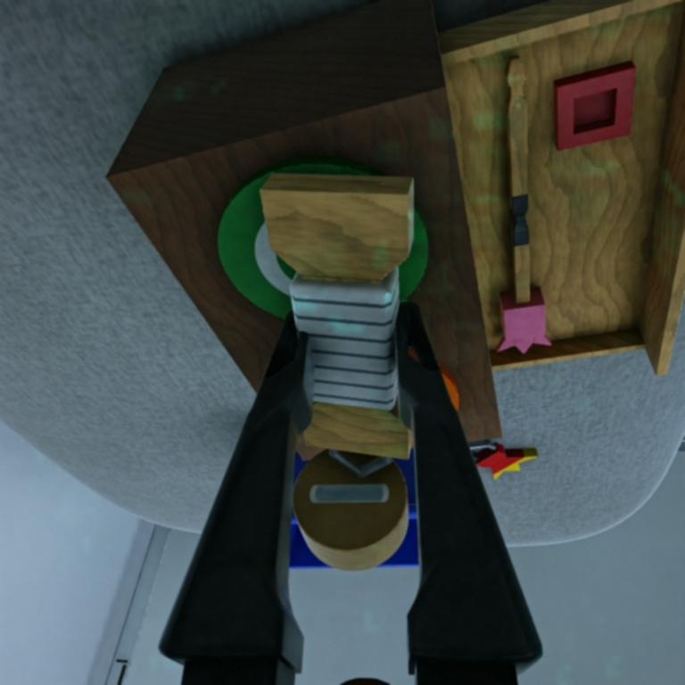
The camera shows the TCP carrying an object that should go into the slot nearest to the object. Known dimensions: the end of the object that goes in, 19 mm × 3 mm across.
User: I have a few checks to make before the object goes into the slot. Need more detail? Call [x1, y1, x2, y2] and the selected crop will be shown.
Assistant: [260, 300, 520, 560]
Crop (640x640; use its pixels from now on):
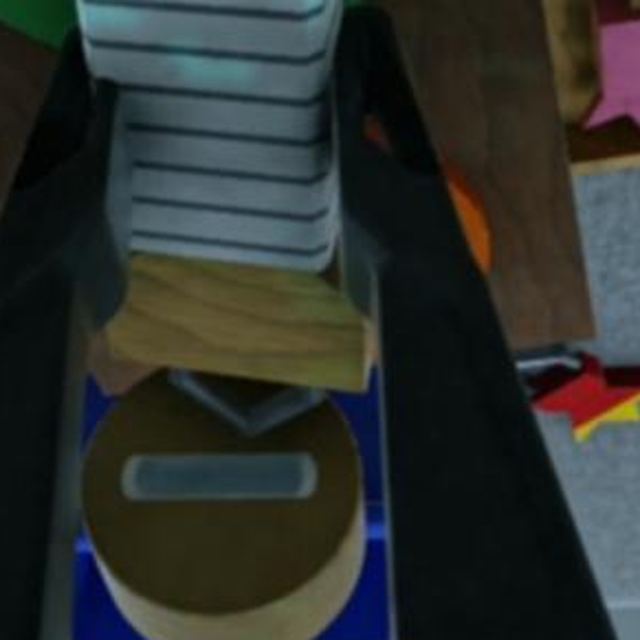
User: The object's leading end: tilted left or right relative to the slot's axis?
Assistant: Left
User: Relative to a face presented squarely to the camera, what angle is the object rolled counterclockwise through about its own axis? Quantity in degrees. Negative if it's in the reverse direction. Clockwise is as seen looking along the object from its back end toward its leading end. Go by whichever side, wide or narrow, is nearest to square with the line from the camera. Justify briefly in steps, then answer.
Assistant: Across its leading end, its midline runs from (233, 428) to (267, 433)
Square to the camera, that would run from (233, 432) to (267, 429)
So it's rolled about 16° clockwise
Answer: -16
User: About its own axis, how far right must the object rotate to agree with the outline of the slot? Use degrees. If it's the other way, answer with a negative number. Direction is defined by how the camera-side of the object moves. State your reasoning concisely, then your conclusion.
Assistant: Across its leading end, its midline runs from (233, 428) to (267, 433)
Matched to the slot, that would run from (233, 430) to (267, 430)
So it's rolled about 10° left
Answer: 10
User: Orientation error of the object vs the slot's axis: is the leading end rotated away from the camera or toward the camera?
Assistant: Toward
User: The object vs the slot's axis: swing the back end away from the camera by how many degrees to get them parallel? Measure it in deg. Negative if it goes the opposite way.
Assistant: -9
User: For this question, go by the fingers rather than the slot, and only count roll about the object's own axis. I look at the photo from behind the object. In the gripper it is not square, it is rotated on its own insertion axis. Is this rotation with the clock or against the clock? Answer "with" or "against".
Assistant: with
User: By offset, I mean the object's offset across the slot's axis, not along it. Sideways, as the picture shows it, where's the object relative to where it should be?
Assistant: Too far right
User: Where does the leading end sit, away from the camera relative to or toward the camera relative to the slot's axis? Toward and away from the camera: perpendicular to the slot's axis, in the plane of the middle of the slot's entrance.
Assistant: Away
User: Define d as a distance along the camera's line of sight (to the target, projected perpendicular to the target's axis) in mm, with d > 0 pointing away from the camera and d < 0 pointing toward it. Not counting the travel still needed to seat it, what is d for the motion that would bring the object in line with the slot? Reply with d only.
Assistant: -4.3
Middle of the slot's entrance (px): (218, 475)
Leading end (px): (250, 430)
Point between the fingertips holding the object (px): (218, 79)
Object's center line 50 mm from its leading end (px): (223, 132)
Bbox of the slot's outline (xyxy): [134, 456, 304, 495]
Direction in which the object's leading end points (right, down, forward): [0.08, 0.76, 0.65]
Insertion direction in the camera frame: [0.11, 0.64, 0.76]
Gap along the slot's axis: 1.4 mm
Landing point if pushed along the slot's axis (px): (251, 436)
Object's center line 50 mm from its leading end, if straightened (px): (206, 194)
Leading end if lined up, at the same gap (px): (217, 470)
